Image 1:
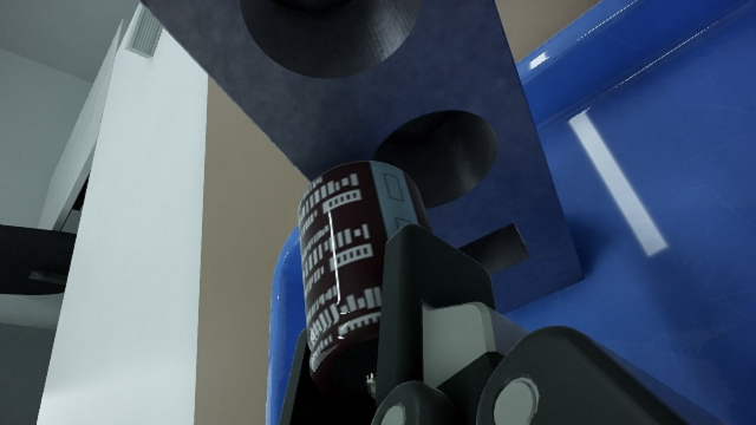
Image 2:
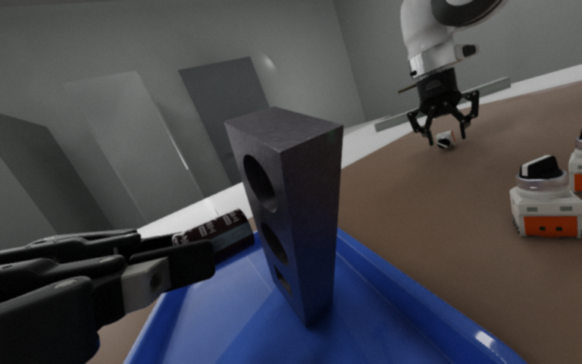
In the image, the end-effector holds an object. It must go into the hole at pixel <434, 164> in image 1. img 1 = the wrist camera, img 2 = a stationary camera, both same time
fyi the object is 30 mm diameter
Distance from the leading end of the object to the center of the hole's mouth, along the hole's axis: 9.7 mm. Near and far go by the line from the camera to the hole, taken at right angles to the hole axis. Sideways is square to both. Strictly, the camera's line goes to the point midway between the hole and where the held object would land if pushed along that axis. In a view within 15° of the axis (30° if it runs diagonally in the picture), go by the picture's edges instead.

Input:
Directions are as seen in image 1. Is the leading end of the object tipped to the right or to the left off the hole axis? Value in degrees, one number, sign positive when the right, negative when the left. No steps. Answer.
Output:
2
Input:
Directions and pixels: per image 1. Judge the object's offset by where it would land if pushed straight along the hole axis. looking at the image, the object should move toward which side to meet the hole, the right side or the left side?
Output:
the right side
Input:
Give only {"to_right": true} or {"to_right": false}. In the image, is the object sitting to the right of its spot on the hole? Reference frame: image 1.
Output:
{"to_right": false}
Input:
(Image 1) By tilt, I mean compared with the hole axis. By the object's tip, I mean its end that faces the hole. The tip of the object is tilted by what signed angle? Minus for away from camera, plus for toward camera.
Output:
-5°
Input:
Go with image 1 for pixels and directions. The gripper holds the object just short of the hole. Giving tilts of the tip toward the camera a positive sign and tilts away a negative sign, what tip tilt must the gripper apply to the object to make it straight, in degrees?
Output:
+5°
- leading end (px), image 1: [359, 206]
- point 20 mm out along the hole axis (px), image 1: [458, 221]
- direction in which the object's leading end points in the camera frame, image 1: [-0.16, -0.70, 0.70]
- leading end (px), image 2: [246, 226]
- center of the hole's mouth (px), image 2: [273, 243]
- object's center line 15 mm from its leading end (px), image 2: [226, 235]
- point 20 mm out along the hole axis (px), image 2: [248, 260]
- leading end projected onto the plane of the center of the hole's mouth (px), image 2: [257, 219]
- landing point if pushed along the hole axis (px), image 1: [351, 178]
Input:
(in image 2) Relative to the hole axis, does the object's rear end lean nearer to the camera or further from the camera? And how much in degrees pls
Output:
nearer, 3°
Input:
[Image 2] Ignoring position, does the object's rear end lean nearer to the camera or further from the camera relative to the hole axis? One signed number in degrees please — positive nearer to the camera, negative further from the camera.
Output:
3
